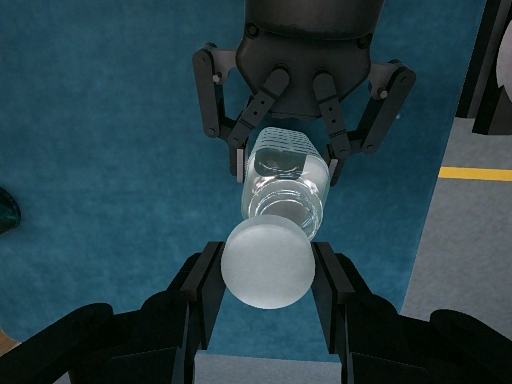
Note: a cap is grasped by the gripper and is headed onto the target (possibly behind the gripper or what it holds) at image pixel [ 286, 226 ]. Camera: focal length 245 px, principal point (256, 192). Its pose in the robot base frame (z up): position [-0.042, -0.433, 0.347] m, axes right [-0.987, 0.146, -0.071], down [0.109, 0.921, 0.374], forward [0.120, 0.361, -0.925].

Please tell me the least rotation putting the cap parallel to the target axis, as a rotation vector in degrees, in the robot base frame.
[-7, 1, 0]
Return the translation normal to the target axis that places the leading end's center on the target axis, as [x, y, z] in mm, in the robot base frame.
[-9.1, 1.1, 0.0]
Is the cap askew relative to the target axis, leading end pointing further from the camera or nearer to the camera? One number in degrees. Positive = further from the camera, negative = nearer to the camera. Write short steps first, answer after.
If it were straight, the cap would be seen about 37° from end-on
It's seen about 29° from end-on
Its back end leans 37 - 29 = 8° nearer to the camera, so its leading end points further from the camera
Answer: 8
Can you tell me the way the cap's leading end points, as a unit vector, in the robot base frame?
[0.03, 0.12, -0.99]
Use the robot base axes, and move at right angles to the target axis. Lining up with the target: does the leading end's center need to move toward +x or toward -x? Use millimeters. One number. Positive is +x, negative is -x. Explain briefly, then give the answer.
Move to the right ≈ 9.2 mm, along [-1.00, 0.10, 0.00]
Move further from the camera ≈ 0.2 mm, along [0.10, 1.00, 0.00]
x: 9.2 × -1.0 + 0.2 × 0.1 = -9.2 mm
Answer: -9.2
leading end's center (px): (267, 255)
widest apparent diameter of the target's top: 60 px
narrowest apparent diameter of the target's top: 51 px
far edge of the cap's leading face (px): (269, 292)
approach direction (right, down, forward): [0.07, -0.37, 0.92]
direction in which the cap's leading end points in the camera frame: [0.06, -0.25, 0.97]
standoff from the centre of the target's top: 26.0 mm
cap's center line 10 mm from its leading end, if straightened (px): (267, 270)
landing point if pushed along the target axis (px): (269, 226)
